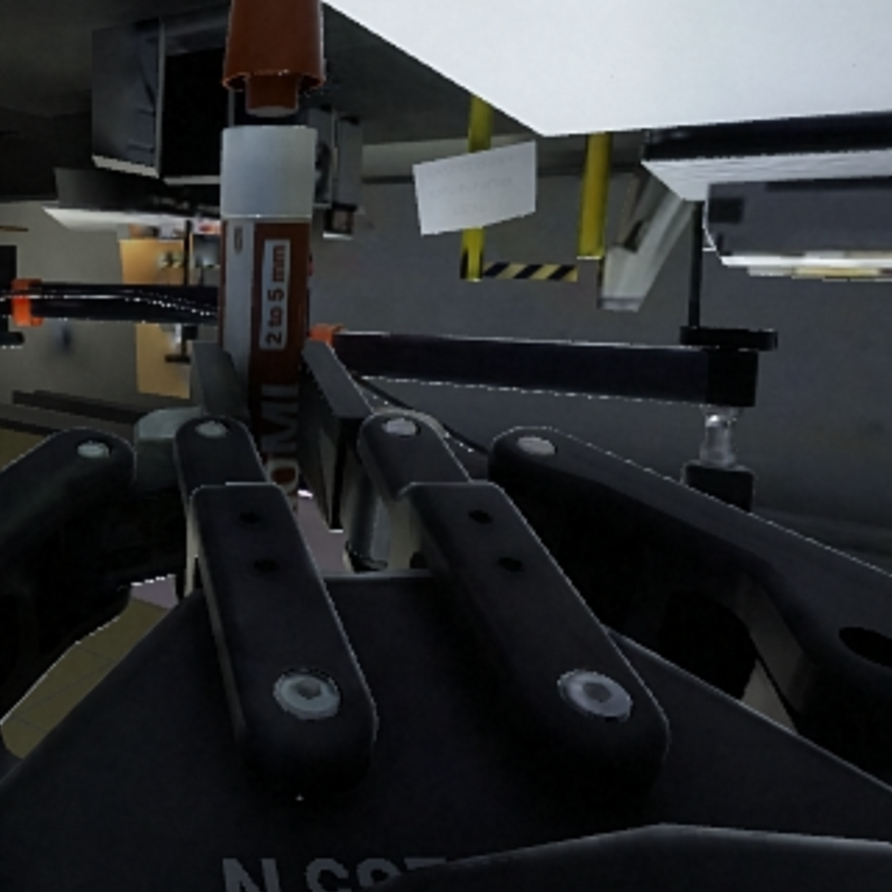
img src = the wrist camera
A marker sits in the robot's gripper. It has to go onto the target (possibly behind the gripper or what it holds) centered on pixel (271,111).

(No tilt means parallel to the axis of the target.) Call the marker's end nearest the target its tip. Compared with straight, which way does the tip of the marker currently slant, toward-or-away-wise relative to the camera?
Toward the camera

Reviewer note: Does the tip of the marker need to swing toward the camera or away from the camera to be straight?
The tip needs to swing 5.6° away from the camera.

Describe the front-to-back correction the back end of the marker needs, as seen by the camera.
Leaning toward the camera
